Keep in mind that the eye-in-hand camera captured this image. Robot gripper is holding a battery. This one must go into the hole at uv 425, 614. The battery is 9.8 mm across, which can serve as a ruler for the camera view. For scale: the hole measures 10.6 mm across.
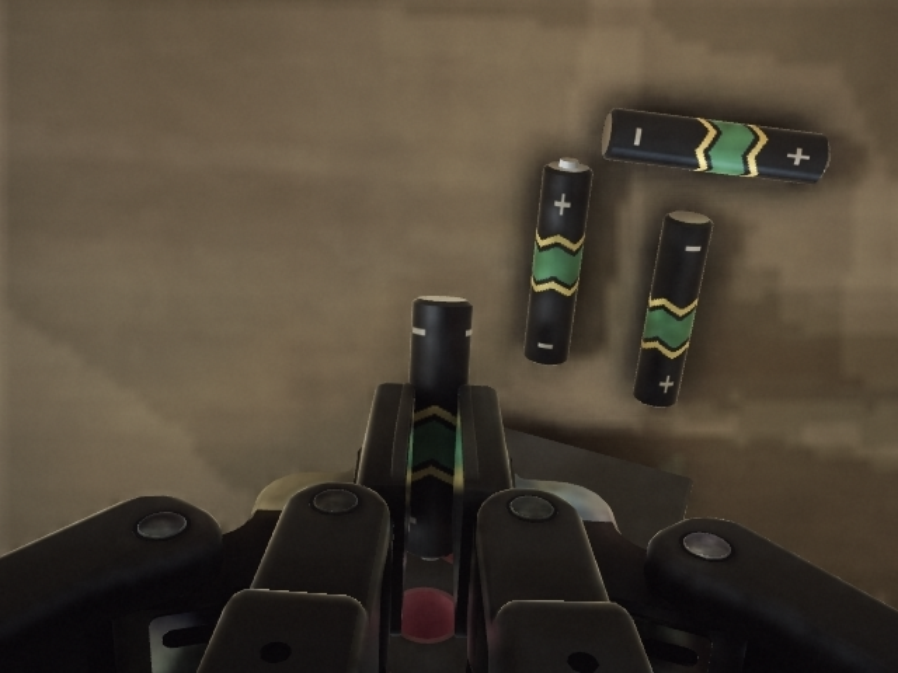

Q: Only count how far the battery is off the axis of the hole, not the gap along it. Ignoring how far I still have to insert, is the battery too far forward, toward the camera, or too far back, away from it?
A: It's too far back.
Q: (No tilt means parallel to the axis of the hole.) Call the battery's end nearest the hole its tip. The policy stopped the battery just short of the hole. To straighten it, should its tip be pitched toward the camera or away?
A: Its tip should be pitched away from the camera.
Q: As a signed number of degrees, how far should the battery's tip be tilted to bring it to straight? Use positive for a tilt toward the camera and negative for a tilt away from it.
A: -17°
